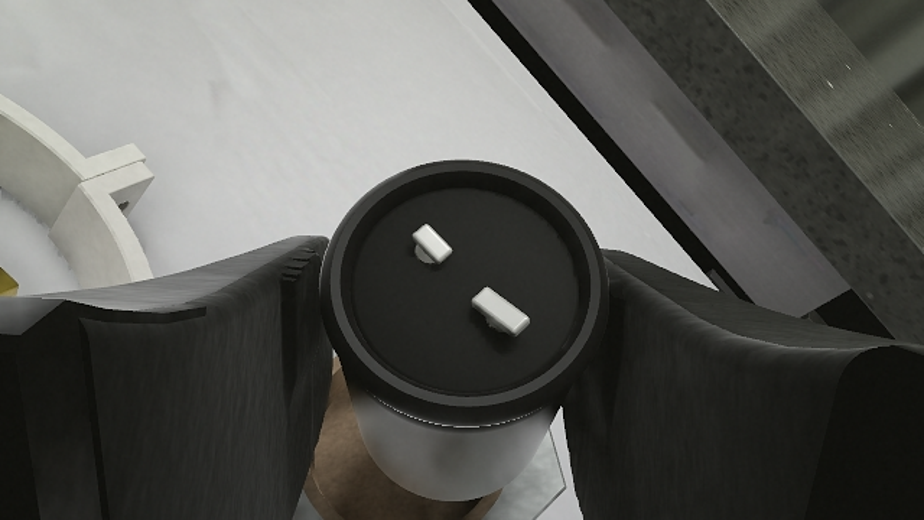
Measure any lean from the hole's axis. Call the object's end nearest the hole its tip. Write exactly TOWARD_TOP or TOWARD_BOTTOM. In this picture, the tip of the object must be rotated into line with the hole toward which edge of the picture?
TOWARD_TOP
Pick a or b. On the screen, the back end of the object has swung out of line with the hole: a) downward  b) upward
b
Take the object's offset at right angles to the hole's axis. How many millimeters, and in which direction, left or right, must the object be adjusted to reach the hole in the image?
7 mm, left
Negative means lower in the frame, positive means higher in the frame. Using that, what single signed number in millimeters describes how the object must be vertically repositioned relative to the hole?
-2 mm
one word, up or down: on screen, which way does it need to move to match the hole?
down
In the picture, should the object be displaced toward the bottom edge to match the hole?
Yes
